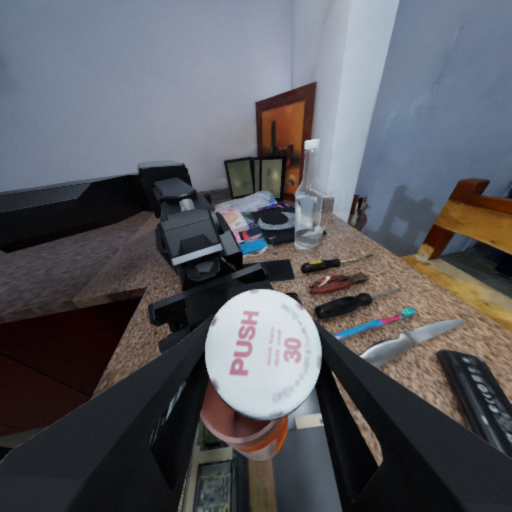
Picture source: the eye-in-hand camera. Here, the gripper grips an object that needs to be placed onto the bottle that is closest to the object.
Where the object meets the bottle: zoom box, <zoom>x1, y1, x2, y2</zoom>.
<zoom>130, 260, 350, 480</zoom>
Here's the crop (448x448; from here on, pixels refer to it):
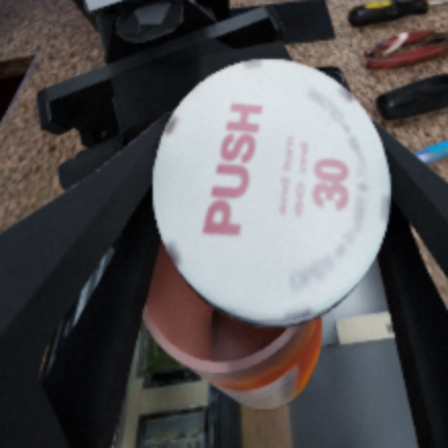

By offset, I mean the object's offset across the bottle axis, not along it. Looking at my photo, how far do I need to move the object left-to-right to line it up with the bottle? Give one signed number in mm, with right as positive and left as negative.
-14.5 mm

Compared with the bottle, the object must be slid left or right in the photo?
Left

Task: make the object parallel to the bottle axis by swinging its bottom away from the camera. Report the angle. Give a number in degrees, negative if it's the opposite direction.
-13

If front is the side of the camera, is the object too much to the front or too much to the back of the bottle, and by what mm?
Too much to the back, 5.9 mm.

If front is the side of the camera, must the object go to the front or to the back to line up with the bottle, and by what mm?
To the front, 5.9 mm.

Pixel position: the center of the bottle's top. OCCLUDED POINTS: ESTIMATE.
[228, 233]

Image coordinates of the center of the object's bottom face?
[269, 175]

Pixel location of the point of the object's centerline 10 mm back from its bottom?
[270, 165]

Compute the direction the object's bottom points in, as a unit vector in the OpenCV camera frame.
[0.02, 0.67, 0.74]

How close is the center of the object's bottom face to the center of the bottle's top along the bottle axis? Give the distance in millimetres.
8.6 mm

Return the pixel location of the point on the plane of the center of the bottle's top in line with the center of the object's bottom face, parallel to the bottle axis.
[272, 190]

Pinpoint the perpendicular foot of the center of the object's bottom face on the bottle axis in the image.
[222, 219]

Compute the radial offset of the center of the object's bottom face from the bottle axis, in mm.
15.7 mm
